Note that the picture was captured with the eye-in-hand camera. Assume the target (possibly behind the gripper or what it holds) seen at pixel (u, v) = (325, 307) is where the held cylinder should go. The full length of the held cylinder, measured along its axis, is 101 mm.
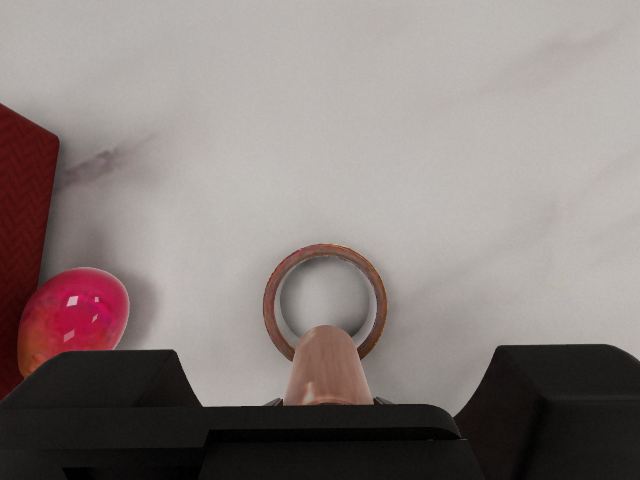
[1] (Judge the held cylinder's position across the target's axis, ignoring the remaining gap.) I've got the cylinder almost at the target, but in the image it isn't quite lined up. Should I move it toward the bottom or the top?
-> top
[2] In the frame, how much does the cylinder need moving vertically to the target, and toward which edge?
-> 30.7 mm, toward the top edge
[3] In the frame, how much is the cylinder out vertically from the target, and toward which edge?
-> 30.7 mm, toward the bottom edge
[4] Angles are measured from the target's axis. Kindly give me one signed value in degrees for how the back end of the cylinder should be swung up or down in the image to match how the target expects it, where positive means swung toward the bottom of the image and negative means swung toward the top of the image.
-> -4°
